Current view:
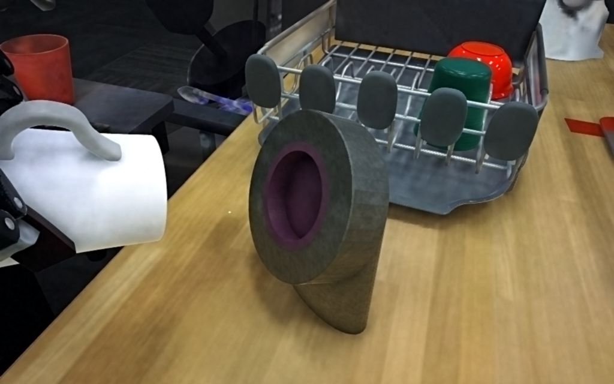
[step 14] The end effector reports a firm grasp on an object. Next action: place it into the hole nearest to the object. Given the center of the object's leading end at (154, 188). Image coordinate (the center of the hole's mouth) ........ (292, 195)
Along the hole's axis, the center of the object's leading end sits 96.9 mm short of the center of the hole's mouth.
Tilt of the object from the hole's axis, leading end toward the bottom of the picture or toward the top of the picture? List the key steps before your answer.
Leading end at (154, 188)
50 mm back along its center line: (59, 193)
If it were straight, that would be at (60, 179)
The difference has a component of 14.8 px toward the bottom of the picture
At about 1.86 px/mm, that's 14.8 / 1.86 = 8.0 mm
Its tail end leans asin(8.0 / 50) = 9° that way, so its leading end points toward the top of the picture
Answer: Up
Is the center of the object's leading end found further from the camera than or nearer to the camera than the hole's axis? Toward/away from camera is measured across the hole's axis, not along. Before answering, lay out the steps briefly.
Leading end at (154, 188), hole at (292, 195)
Gap along the axis ≈ 96.9 mm
Pushed straight in, it lands at (285, 200)
Its miss has a component of 6.4 px further from the camera
Scale that way ≈ 0.8 px/mm
Offset = 6.4 / 0.8 = 8.0 mm
Answer: Further
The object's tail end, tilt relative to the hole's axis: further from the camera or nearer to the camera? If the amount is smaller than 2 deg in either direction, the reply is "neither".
Further
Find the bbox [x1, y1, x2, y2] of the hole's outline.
[267, 150, 322, 241]
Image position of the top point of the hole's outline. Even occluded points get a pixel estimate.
(297, 150)
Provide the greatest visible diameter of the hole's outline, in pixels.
91 px
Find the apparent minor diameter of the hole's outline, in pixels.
54 px
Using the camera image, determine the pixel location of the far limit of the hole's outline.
(268, 193)
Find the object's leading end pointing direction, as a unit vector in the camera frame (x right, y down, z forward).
[0.85, -0.07, 0.52]
